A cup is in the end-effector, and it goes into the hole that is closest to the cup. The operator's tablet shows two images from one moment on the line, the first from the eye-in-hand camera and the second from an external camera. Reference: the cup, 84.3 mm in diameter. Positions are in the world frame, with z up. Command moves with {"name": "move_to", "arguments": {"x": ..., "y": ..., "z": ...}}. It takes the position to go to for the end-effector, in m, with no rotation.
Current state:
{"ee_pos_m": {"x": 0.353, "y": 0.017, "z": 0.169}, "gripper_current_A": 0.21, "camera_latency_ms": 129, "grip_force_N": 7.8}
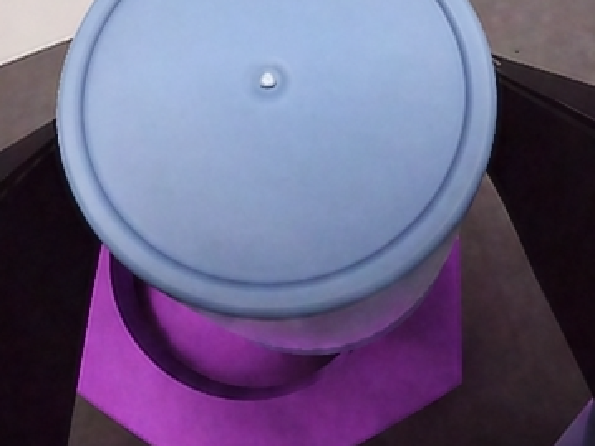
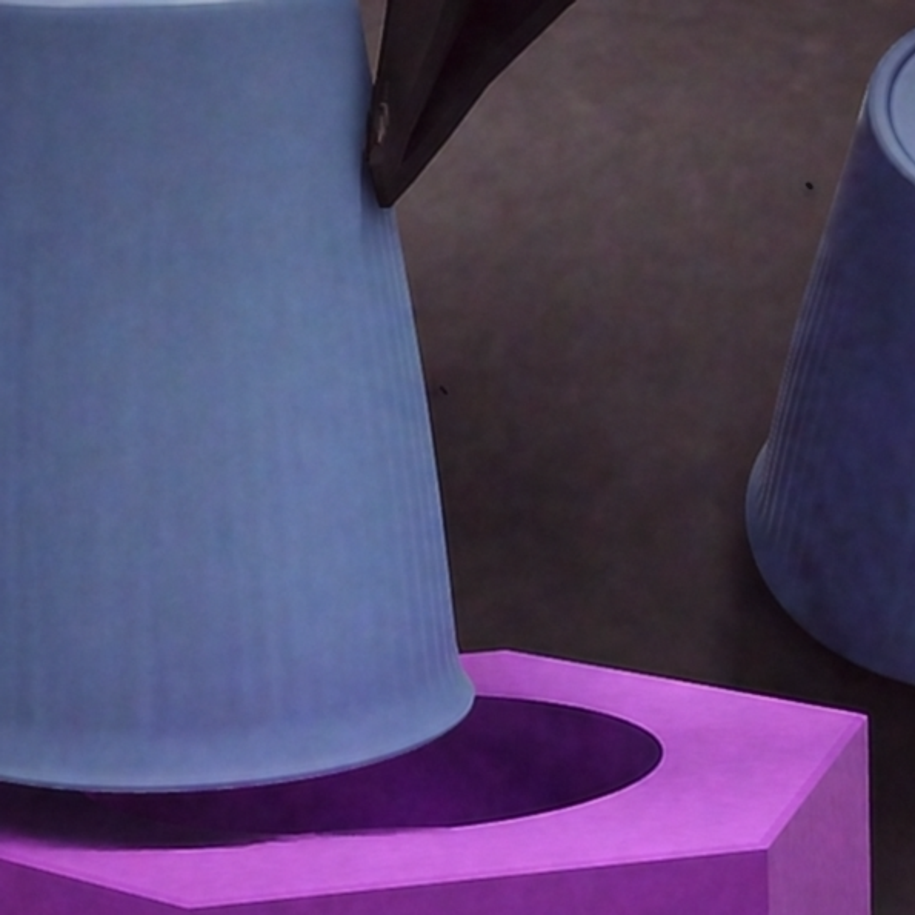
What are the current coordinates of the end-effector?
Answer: {"x": 0.353, "y": 0.017, "z": 0.169}
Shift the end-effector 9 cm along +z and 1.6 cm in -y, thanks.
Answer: {"name": "move_to", "arguments": {"x": 0.353, "y": 0.001, "z": 0.259}}
